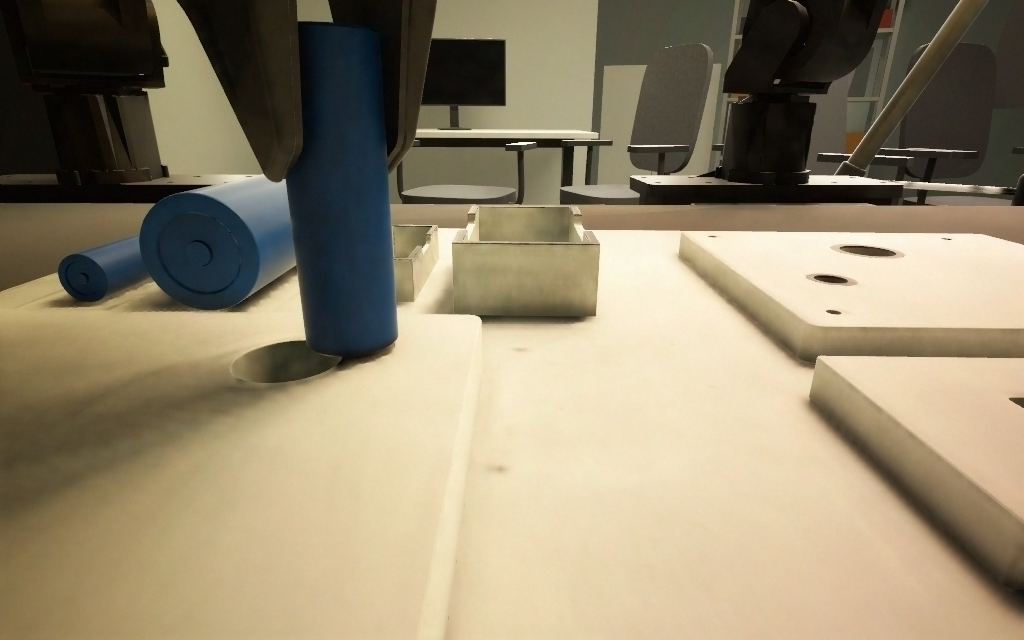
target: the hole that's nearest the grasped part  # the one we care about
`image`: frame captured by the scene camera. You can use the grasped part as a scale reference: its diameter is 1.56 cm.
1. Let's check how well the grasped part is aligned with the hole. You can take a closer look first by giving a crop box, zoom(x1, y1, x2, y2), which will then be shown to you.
zoom(90, 0, 610, 520)
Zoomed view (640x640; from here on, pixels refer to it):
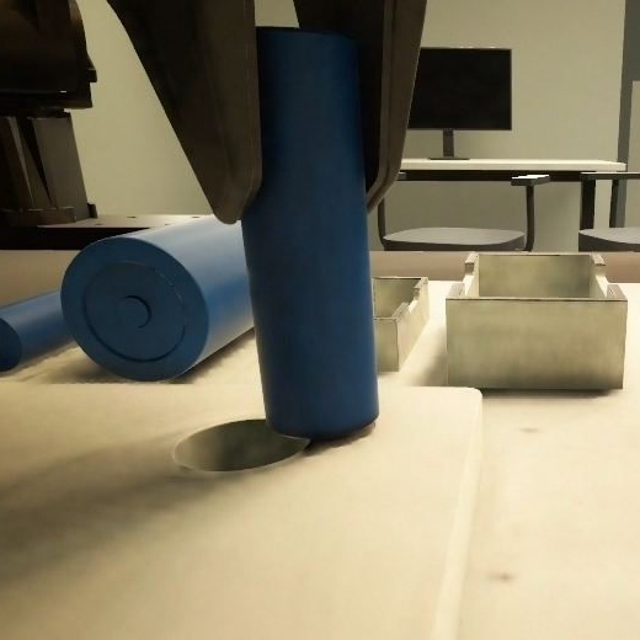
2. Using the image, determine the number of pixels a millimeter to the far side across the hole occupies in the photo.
2.8
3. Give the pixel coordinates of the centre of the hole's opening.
(244, 442)
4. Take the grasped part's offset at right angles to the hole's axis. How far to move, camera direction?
3 mm toward the camera.
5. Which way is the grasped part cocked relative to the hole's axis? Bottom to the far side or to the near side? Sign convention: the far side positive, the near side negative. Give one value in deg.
1
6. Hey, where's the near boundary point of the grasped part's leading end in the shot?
(329, 440)
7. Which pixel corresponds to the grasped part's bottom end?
(324, 418)
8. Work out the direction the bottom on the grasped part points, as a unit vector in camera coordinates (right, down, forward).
[-0.01, 0.93, 0.36]
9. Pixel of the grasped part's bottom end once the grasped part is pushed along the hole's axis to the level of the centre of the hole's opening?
(324, 425)
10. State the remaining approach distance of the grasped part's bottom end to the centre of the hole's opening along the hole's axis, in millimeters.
1 mm
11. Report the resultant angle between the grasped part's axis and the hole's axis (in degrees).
1
